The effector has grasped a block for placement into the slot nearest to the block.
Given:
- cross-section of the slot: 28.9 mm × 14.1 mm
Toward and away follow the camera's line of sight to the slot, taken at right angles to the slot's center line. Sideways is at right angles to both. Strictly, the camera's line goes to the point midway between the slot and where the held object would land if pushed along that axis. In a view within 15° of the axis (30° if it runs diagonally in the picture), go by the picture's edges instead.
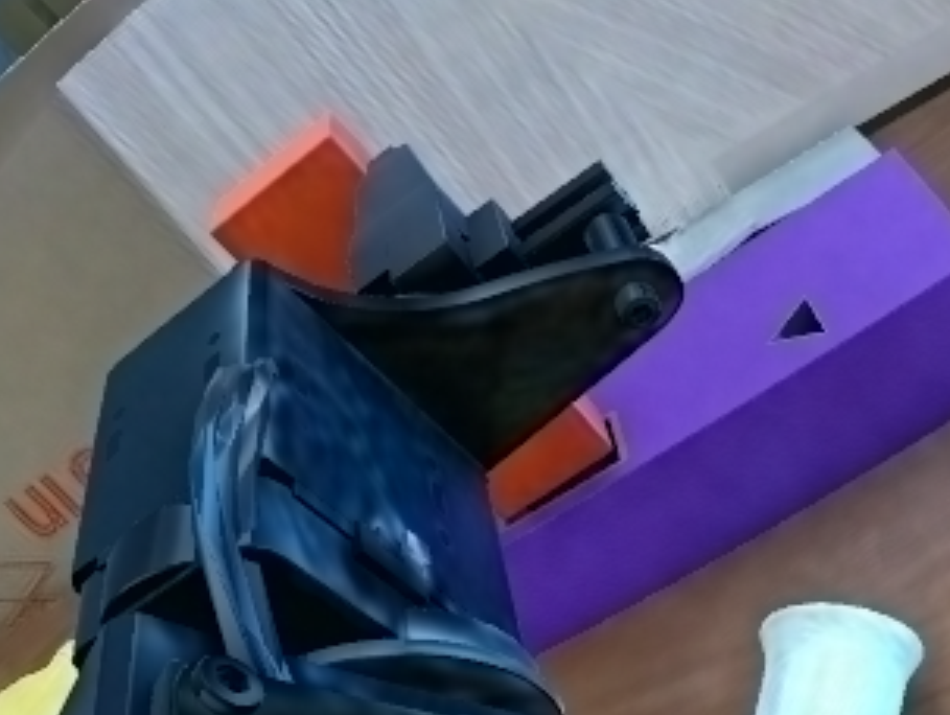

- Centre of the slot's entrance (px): [557, 471]
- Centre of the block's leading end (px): [553, 467]
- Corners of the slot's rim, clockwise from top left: [499, 482], [608, 416], [620, 459], [506, 527]
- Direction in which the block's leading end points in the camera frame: [0.61, 0.64, 0.47]
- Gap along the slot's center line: 1.8 mm
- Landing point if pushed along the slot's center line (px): [557, 472]

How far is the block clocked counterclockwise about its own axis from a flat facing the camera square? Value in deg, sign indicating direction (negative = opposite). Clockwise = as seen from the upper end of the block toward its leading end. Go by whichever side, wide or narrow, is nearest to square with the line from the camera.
-18

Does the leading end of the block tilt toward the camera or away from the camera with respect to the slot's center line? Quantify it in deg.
Toward, 3 degrees

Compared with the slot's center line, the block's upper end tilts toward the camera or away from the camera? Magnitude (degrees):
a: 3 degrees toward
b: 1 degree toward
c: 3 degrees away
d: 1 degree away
c

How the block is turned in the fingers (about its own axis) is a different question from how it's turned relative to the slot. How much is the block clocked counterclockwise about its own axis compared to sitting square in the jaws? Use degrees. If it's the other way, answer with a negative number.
1
